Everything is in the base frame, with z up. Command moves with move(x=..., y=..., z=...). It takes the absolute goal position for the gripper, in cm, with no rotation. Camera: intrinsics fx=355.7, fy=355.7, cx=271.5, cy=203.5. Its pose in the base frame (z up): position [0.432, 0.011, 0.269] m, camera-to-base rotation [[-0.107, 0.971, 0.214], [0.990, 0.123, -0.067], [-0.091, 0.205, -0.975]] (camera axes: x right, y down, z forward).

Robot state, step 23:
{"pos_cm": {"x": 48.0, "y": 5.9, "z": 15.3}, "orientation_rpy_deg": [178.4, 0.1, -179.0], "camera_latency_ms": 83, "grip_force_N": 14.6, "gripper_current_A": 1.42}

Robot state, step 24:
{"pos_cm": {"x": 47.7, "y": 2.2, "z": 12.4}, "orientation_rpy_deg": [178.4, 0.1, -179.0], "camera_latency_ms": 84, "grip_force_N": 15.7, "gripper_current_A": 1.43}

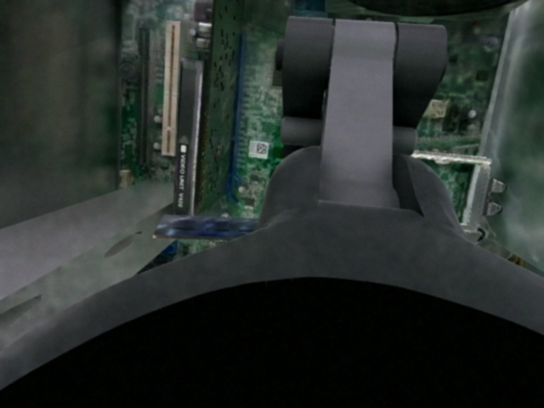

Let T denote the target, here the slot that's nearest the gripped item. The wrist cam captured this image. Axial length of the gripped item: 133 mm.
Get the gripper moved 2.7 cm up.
move(x=47.7, y=2.2, z=15.1)
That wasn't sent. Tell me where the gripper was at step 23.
{"x": 48.0, "y": 5.9, "z": 15.3}
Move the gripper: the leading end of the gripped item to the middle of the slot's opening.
move(x=48.6, y=0.9, z=12.7)
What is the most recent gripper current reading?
1.43 A
